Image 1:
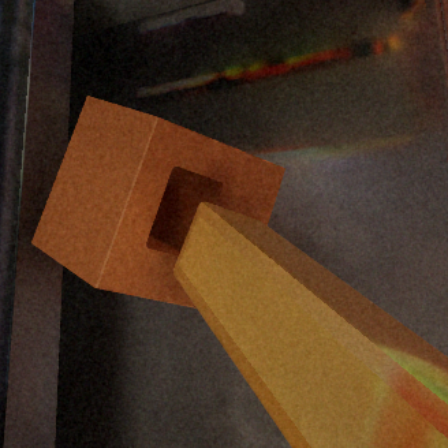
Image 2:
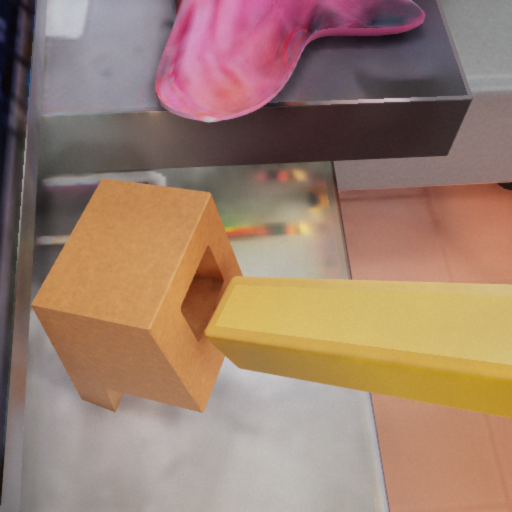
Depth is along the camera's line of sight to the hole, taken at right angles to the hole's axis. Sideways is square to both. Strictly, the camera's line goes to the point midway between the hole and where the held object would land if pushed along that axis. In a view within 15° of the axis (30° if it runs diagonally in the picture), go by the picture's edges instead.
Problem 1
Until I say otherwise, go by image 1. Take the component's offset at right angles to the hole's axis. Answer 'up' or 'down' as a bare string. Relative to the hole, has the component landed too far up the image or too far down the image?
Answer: down

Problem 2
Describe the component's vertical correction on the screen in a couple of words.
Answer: Move it up

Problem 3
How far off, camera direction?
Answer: 6 mm too far from the camera.

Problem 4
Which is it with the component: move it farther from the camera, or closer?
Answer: Move it closer to the camera, 6 mm.

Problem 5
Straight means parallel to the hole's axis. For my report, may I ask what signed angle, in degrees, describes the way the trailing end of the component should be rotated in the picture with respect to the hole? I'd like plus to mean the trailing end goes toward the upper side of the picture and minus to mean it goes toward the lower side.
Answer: +8°

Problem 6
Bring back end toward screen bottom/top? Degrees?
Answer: Toward screen top, 8°

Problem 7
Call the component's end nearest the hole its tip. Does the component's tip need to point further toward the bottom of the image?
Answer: Yes

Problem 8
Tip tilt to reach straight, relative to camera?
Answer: 21° toward the camera.
